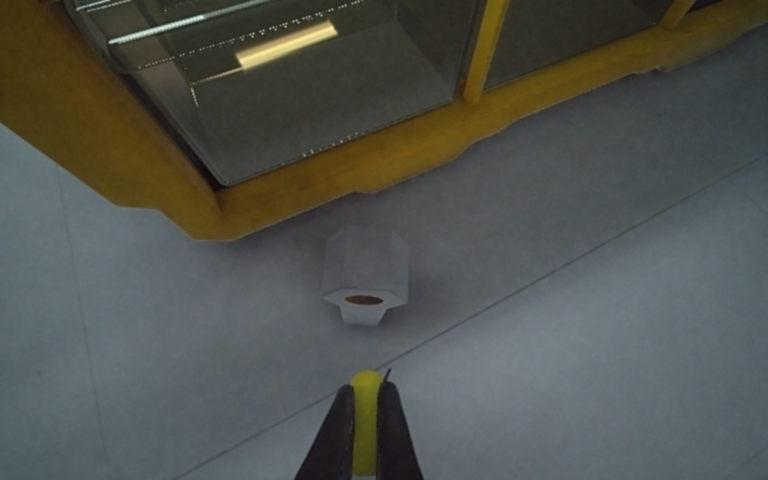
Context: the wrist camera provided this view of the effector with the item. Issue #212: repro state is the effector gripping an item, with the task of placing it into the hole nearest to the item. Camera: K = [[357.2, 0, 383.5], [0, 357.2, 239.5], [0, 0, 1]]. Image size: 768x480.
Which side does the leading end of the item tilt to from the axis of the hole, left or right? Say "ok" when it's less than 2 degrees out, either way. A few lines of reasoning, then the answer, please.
Leading end at x=368, y=370
20 mm back along its center line: x=365, y=449
If it were straight, that would be at x=364, y=450
The difference has a component of 0.7 px right
At about 3.76 px/mm, that's 0.7 / 3.76 = 0.2 mm
Its back end leans asin(0.2 / 20) = 1° that way, so its leading end points left
Answer: ok
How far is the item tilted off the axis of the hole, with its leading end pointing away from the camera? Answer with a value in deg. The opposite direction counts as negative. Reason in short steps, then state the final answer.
If it were straight, the item would be seen about 86° from end-on
It's seen about 93° from end-on
Its back end leans 93 - 86 = 7° away from the camera, so its leading end points towards the camera
Answer: -7
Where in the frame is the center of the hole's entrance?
x=364, y=300
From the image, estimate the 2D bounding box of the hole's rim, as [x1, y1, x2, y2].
[345, 295, 383, 305]
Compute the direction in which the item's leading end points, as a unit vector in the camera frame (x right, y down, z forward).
[0.04, -0.95, 0.30]
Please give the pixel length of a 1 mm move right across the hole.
3.2
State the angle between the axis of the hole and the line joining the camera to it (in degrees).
76 degrees
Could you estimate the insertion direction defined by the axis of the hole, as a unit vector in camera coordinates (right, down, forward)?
[0.04, -0.91, 0.41]
